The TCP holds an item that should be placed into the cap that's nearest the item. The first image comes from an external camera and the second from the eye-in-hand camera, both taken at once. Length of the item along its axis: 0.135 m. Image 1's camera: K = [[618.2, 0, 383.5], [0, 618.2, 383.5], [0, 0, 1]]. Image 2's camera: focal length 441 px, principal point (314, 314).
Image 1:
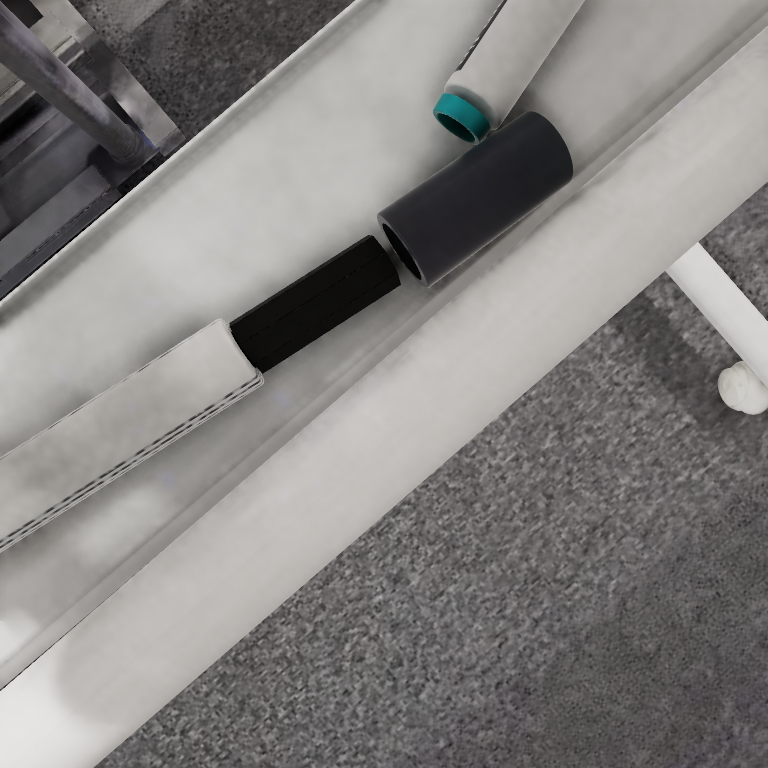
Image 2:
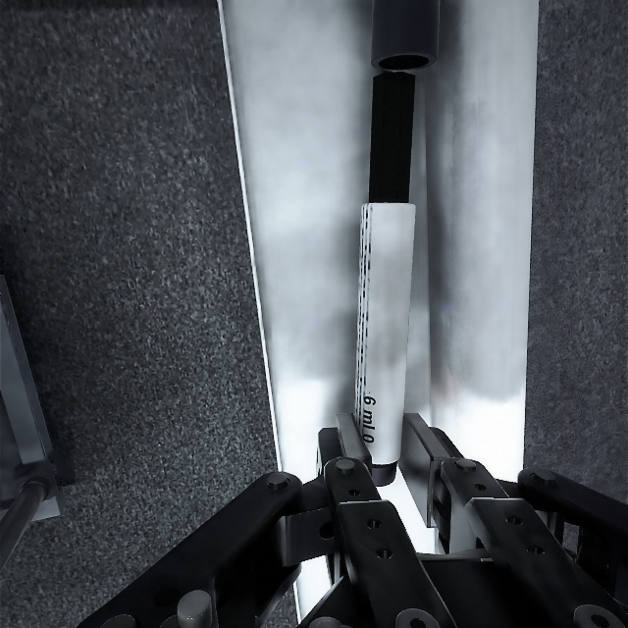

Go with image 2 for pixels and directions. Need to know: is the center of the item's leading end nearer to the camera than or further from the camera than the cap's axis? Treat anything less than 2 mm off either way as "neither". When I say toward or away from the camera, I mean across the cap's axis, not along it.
further
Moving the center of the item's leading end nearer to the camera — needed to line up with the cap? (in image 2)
yes
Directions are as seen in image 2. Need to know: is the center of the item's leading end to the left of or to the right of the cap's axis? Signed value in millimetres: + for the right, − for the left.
-2.6
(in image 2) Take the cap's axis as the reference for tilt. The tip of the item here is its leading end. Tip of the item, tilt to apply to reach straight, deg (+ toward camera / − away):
4°
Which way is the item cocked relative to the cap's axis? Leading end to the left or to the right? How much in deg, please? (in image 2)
1° right
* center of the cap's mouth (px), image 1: (403, 250)
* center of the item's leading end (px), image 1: (384, 259)
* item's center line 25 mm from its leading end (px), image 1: (293, 318)
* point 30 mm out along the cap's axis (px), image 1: (294, 328)
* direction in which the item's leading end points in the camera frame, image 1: [0.83, -0.55, 0.07]
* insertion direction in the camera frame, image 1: [0.81, -0.58, 0.00]
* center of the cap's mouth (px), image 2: (403, 61)
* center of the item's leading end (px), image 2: (394, 79)
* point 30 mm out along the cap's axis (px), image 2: (399, 164)
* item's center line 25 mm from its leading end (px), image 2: (390, 162)
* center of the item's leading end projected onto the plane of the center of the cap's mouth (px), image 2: (394, 64)
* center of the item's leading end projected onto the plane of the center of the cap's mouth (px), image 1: (399, 249)
